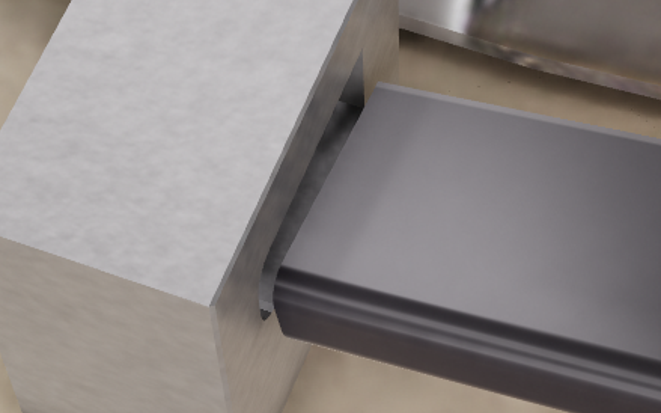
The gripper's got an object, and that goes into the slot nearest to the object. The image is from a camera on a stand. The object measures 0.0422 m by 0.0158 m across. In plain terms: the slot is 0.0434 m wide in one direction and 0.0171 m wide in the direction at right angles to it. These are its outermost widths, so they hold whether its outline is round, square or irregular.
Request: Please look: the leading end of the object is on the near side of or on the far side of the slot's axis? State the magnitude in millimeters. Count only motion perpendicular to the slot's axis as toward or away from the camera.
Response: 4 mm to the far side
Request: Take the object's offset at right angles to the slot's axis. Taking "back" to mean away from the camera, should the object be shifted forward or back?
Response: forward
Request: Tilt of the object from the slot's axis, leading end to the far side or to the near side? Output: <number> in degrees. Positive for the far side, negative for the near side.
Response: 10
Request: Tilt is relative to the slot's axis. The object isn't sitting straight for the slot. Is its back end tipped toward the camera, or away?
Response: Toward
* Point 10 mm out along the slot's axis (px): (374, 208)
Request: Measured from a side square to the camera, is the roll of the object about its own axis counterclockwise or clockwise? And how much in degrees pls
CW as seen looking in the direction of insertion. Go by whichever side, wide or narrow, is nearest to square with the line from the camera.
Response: 34° clockwise
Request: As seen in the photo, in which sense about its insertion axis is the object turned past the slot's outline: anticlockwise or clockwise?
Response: clockwise
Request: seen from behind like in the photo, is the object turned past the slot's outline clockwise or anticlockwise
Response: clockwise
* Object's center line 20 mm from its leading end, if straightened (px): (456, 253)
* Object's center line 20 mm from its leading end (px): (453, 242)
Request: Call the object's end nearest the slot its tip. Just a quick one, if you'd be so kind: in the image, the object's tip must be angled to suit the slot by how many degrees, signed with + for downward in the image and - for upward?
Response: -4°
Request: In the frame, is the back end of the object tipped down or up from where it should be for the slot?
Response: up
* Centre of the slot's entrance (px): (313, 189)
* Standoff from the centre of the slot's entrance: 3 mm
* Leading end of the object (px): (333, 214)
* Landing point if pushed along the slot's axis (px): (313, 207)
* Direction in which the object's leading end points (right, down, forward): [-0.87, -0.20, 0.44]
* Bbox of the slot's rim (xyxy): [255, 48, 364, 332]
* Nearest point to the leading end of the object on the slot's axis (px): (333, 195)
